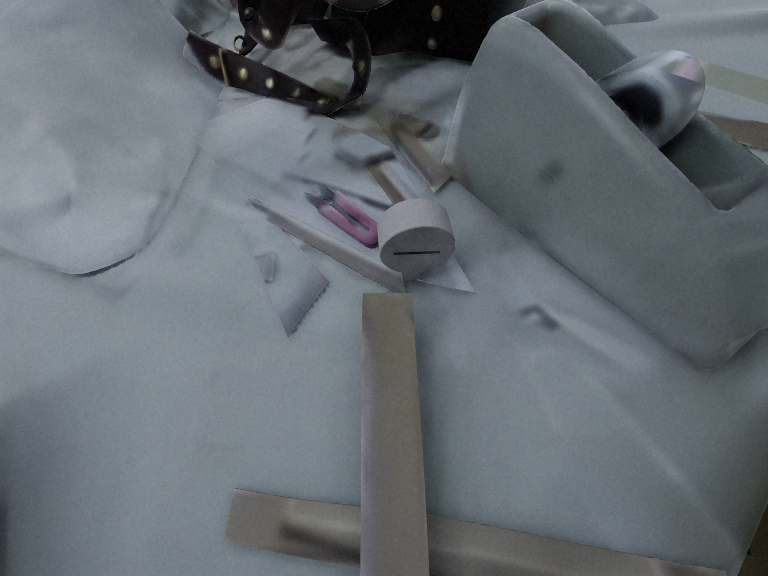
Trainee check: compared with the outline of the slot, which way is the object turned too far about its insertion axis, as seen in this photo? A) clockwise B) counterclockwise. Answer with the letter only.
B
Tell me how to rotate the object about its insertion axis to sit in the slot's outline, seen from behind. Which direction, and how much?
Clockwise, 5 degrees
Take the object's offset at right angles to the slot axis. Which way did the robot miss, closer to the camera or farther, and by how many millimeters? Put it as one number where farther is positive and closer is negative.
-4.5 mm
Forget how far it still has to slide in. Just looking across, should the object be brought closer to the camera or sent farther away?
farther away
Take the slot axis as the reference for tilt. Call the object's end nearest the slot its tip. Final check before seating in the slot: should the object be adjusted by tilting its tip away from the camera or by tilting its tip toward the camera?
It should be adjusted by tilting its tip 4° away from the camera.
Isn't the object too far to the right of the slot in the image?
No
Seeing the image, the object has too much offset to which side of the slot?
The left
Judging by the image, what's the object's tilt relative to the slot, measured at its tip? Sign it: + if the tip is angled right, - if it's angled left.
4°
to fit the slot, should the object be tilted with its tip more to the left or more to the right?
left
